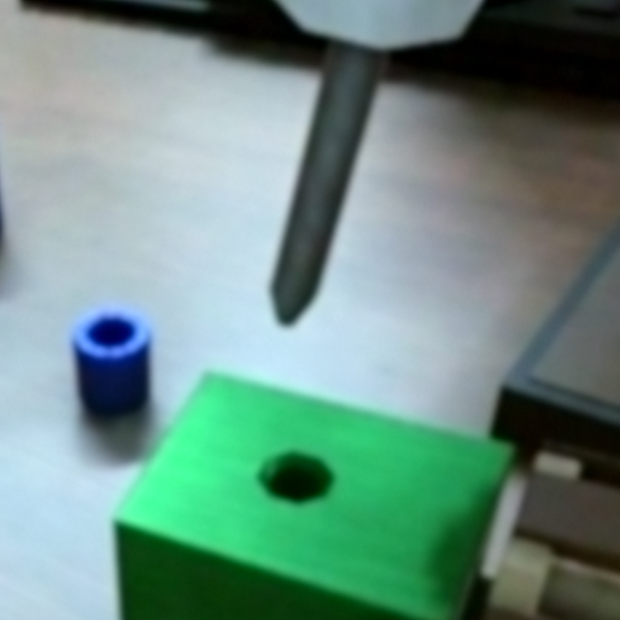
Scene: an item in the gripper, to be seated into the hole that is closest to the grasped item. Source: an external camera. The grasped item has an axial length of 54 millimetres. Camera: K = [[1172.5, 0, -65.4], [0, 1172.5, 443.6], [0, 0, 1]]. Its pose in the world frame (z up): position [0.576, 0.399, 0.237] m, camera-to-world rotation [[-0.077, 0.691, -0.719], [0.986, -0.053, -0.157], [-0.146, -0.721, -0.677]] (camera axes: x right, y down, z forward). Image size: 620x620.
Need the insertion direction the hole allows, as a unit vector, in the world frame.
[0.00, 0.00, -1.00]
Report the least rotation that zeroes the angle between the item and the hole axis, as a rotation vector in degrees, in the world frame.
[8, -4, 0]
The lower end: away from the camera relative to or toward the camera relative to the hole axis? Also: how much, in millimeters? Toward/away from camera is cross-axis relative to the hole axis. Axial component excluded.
6 mm toward
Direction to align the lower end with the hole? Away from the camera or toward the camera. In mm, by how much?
6 mm away
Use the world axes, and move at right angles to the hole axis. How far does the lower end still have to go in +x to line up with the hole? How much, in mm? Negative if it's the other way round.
-5
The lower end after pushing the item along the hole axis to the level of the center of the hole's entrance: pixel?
[271, 513]
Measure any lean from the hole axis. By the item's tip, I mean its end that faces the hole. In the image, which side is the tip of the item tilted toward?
Left
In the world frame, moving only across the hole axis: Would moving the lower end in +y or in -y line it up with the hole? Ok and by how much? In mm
3 mm +y
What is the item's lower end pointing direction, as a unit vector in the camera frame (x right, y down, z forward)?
[0.02, 0.67, 0.74]
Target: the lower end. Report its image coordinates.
[285, 323]
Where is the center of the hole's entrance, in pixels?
[295, 477]
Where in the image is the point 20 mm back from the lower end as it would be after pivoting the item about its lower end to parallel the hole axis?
[298, 131]
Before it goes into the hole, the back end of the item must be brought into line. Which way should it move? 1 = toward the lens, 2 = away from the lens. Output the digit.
2
